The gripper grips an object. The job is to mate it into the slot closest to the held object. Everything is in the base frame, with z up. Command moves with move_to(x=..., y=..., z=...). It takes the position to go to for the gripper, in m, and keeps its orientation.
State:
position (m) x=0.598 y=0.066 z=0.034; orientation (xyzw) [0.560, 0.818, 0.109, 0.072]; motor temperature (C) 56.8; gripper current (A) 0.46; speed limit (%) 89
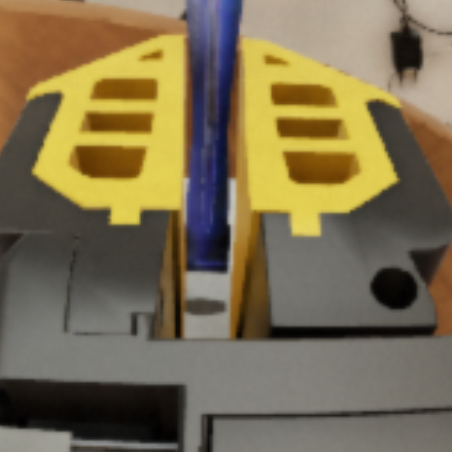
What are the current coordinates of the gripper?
x=0.598 y=0.066 z=0.034
